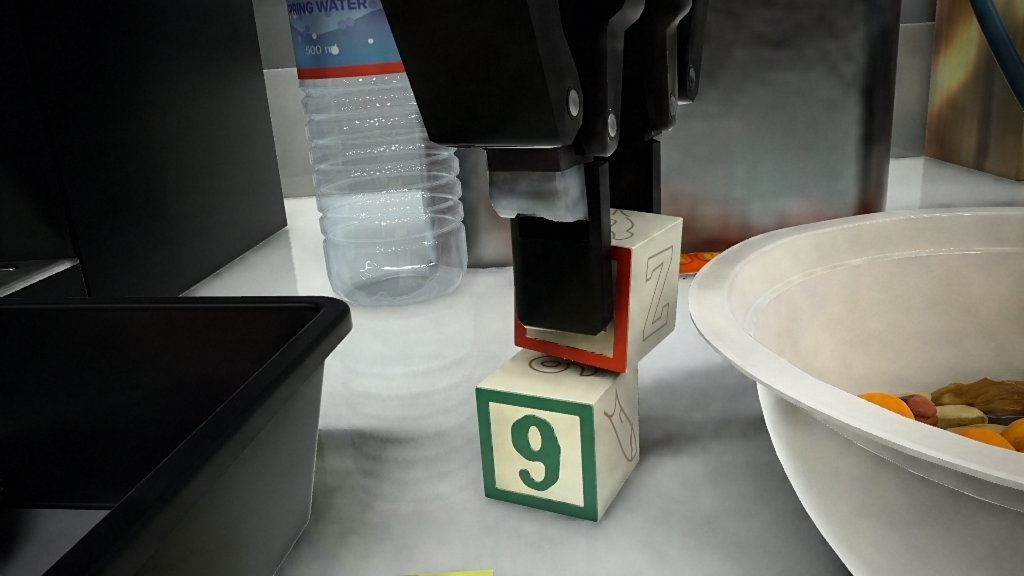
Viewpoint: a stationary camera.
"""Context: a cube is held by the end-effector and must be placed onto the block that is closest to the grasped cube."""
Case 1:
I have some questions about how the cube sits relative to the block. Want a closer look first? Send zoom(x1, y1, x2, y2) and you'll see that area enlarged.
zoom(380, 166, 790, 576)
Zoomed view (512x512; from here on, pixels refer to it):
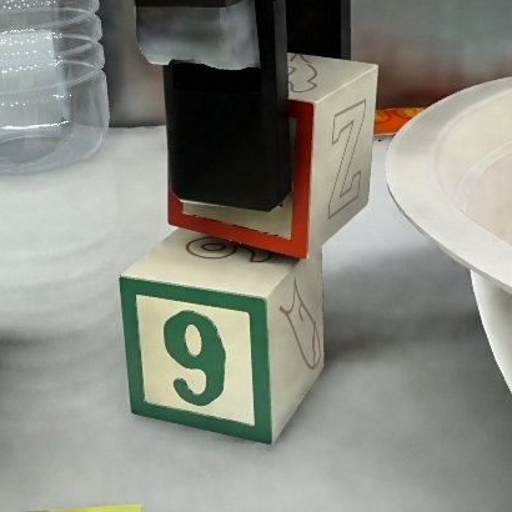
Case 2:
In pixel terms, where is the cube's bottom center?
[270, 214]
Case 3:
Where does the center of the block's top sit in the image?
[223, 254]
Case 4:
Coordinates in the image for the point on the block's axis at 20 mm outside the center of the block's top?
[217, 155]
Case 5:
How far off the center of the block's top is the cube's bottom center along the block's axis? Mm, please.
4.3 mm
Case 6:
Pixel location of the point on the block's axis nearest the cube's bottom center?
[222, 233]
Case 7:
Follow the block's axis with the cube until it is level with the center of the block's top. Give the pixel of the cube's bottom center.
[271, 235]
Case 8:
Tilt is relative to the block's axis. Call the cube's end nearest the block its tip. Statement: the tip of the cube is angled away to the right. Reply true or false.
false
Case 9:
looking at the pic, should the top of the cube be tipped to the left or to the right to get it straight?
left
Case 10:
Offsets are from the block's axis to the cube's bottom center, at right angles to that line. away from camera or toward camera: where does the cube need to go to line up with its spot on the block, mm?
toward camera, 8.7 mm
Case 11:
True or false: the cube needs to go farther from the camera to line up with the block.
False
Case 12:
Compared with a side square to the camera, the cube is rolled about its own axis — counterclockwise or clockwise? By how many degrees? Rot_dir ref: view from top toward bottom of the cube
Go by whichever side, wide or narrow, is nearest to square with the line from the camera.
Clockwise, 25.5°
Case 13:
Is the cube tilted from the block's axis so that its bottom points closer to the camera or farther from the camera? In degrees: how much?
Farther, 2.5°
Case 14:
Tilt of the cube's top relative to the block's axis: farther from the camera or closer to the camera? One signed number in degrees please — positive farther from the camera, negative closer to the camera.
-2.5
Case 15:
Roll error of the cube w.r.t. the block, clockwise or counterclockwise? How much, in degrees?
Clockwise, 5.2°
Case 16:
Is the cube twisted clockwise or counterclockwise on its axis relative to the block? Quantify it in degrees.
Clockwise, 5.2°
